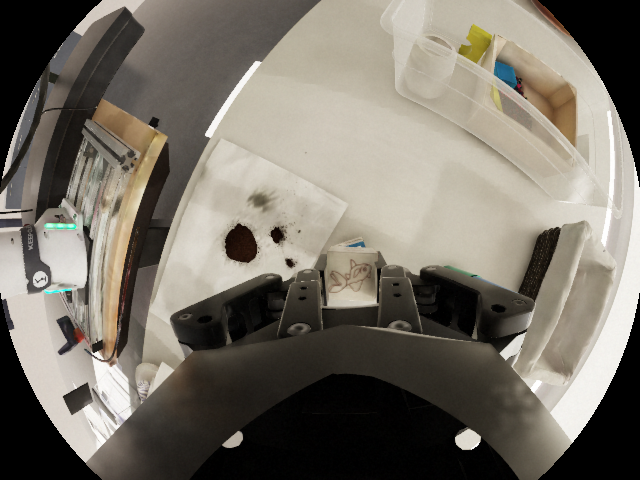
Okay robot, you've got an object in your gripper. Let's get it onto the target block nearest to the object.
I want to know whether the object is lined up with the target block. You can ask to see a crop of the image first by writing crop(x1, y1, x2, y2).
crop(310, 230, 410, 330)
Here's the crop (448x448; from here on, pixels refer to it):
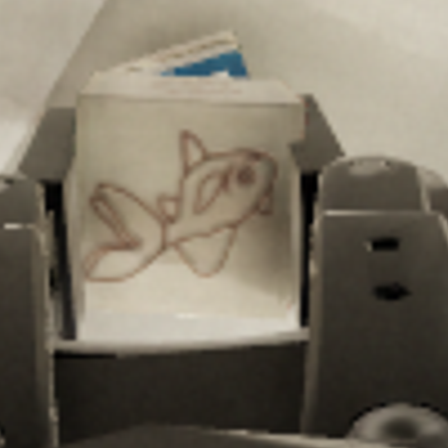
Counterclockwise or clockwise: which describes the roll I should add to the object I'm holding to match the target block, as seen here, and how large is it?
Counterclockwise, 19.9°.
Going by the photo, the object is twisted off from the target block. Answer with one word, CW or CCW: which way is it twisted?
CW
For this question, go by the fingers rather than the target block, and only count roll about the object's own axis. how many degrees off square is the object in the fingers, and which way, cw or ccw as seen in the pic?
5.9° cw
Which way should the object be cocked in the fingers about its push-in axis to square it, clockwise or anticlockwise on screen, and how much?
anticlockwise, 5.9°
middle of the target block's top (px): (184, 150)
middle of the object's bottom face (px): (184, 167)
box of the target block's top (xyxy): [79, 47, 287, 250]
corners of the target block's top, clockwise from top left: (79, 96), (241, 47), (287, 203), (127, 250)
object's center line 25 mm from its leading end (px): (185, 203)
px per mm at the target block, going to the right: 5.6
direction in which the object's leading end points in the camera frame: [0.13, -0.08, 0.99]
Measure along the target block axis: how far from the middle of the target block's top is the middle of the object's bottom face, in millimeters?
Can't tell exactly from nearly end-on: probably 15 to 34 mm. A look from the side would settle it.
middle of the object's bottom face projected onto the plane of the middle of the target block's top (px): (184, 149)
